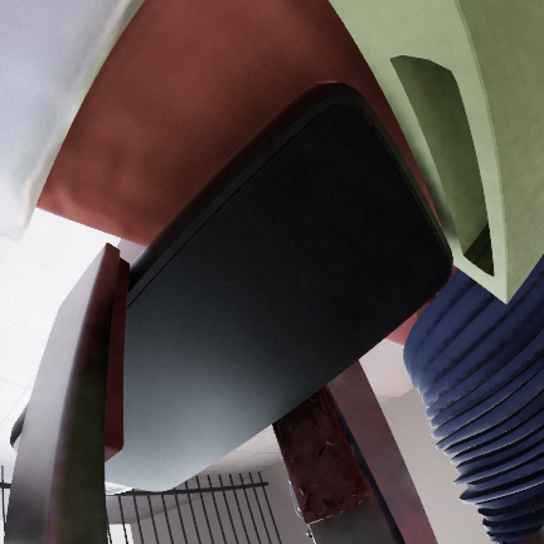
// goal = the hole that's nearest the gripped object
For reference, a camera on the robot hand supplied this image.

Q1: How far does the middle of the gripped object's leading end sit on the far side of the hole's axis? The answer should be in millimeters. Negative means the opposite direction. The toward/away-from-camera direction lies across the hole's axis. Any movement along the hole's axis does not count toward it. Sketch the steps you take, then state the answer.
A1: Leading end at (415, 185), hole at (463, 195)
Gap along the axis ≈ 3.6 mm
Pushed straight in, it lands at (424, 174)
Its miss has a component of 10.2 px to the far side
Scale that way ≈ 1.71 px/mm
Offset = 10.2 / 1.71 = 6.0 mm
Final answer: +6.0
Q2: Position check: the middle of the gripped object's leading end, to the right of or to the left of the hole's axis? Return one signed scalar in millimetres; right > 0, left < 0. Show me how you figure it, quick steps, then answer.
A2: Leading end at (415, 185), hole at (463, 195)
Gap along the axis ≈ 3.6 mm
Pushed straight in, it lands at (424, 174)
Its miss has a component of 43.6 px left
Scale that way ≈ 4.44 px/mm
Offset = 43.6 / 4.44 = 9.8 mm
Final answer: -9.8
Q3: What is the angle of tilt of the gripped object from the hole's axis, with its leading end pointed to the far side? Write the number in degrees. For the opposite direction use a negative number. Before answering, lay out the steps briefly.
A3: If it were straight, the gripped object would be seen about 69° from end-on
It's seen about 75° from end-on
Its tail end leans 75 - 69 = 6° to the far side, so its leading end points to the near side
Final answer: -6
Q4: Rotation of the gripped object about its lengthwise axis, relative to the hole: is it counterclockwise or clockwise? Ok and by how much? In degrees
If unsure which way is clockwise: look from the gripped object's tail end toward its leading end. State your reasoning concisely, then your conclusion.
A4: Across its leading end, its midline runs from (349, 81) to (451, 255)
Matched to the hole, that would run from (363, 85) to (441, 246)
So it's rolled about 9° counterclockwise
Final answer: counterclockwise, 9°
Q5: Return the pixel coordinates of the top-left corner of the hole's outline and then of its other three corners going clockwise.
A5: (386, 52), (450, 64), (494, 279), (463, 257)
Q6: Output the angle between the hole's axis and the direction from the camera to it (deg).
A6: 65°
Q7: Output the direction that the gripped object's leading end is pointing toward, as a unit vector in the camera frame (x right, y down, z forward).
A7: [0.72, -0.65, -0.26]
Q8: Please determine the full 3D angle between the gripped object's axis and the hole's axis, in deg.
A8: 8°
